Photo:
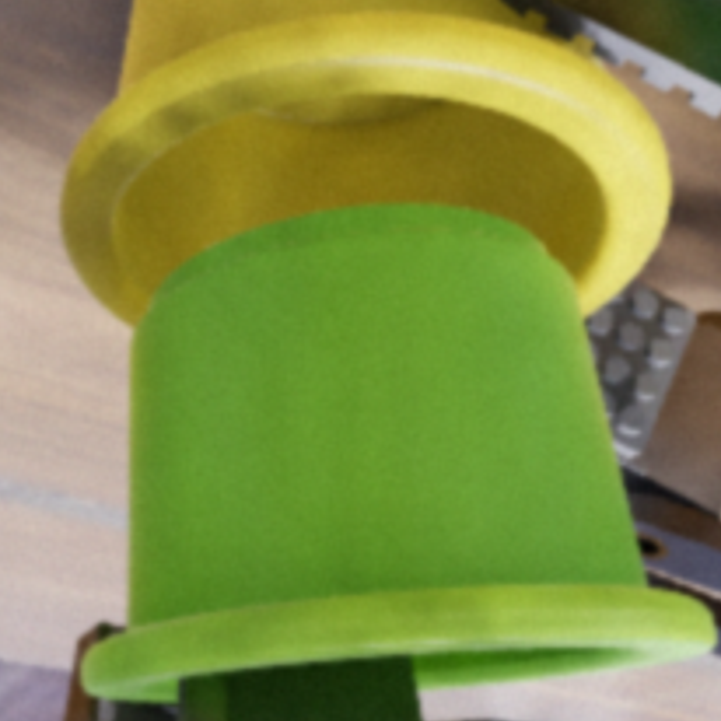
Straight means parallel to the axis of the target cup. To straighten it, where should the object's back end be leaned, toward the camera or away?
It should be leaned toward the camera.

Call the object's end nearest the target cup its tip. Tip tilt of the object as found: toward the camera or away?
As found, the tip is tilted 5° toward the camera.

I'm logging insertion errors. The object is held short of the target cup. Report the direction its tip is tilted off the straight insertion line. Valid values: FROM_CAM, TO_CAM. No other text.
TO_CAM

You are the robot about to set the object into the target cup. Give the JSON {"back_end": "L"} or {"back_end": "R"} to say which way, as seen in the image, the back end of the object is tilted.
{"back_end": "R"}

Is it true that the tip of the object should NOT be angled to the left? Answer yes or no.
yes

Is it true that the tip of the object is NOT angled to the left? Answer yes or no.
no
